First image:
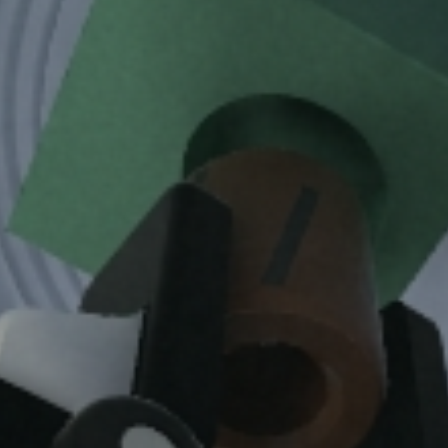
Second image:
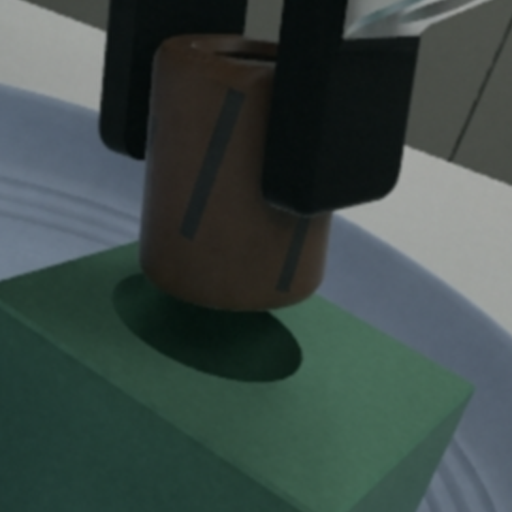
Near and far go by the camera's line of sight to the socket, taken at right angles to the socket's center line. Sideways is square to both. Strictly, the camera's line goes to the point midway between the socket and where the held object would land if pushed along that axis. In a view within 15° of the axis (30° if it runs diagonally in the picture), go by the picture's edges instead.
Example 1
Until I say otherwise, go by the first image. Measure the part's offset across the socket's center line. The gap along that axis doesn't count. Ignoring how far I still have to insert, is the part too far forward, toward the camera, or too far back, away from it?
It's too far back.

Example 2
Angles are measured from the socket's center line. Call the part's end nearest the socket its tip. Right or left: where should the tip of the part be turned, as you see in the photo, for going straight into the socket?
right
